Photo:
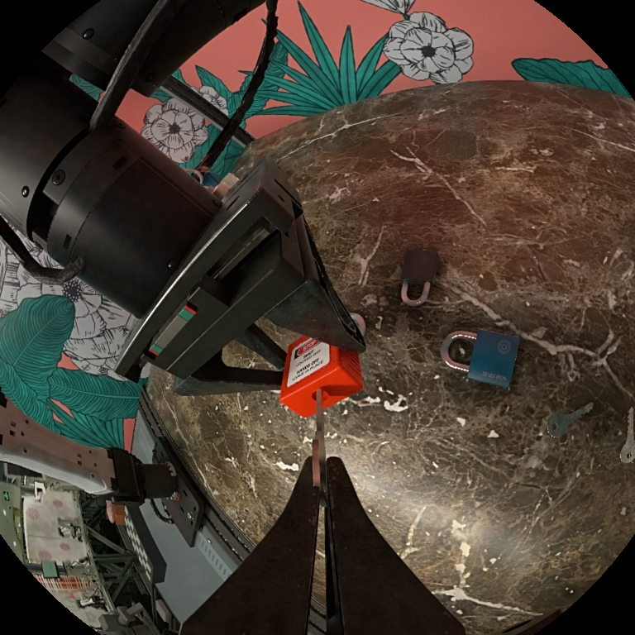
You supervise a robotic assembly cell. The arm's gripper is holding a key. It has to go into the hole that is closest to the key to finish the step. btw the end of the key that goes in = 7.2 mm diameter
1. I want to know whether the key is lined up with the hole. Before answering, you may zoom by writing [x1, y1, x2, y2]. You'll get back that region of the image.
[280, 360, 380, 460]
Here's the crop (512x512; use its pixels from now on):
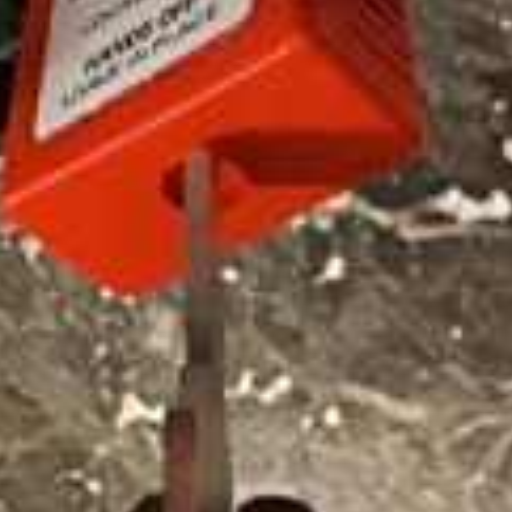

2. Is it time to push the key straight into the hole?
Not yet. Swing the key's back end 7.5° farther from the camera, pivoting on its leading end. Shift the key 5.0 mm farther from the camera. Then push it straight in.

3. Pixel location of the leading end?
(203, 161)

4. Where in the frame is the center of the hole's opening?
(204, 186)

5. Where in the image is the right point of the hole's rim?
(248, 187)

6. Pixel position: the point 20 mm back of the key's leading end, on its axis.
(204, 321)

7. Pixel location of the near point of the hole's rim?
(204, 157)

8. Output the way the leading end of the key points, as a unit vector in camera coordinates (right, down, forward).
[0.00, -0.42, 0.91]

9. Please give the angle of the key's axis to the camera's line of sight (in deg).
40.8

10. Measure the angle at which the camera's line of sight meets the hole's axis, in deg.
49.3

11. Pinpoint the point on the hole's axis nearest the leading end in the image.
(204, 196)

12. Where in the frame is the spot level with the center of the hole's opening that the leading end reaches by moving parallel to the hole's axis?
(203, 151)
